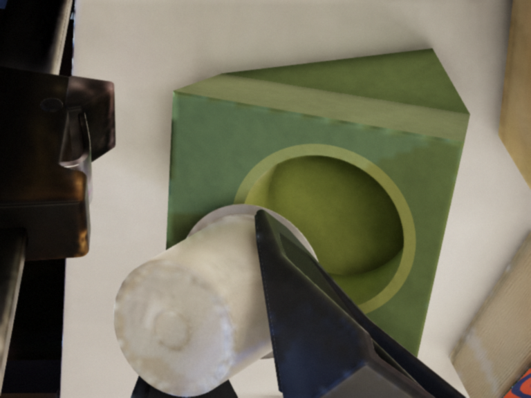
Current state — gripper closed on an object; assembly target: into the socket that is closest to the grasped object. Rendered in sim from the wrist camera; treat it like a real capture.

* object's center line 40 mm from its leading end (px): (181, 323)
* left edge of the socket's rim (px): (241, 225)
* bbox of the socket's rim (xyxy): [241, 155, 403, 309]
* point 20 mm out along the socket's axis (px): (301, 261)
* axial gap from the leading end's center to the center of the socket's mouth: 8 mm
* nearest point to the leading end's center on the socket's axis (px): (312, 245)
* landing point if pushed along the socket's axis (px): (256, 271)
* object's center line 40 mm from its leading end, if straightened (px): (194, 348)
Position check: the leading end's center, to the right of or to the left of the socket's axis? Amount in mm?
left, 21 mm
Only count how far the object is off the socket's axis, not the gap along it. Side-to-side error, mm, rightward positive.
-21 mm
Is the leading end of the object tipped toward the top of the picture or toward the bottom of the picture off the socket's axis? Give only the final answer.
down
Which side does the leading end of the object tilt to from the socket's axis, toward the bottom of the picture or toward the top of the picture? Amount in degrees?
down, 9 deg
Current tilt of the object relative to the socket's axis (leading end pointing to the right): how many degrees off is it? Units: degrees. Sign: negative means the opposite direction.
6
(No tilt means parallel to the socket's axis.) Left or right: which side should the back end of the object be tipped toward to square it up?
Right
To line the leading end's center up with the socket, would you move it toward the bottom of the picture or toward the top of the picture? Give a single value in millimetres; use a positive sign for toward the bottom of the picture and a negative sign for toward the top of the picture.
-16
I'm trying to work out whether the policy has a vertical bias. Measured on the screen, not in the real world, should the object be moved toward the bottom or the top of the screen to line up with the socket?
Top
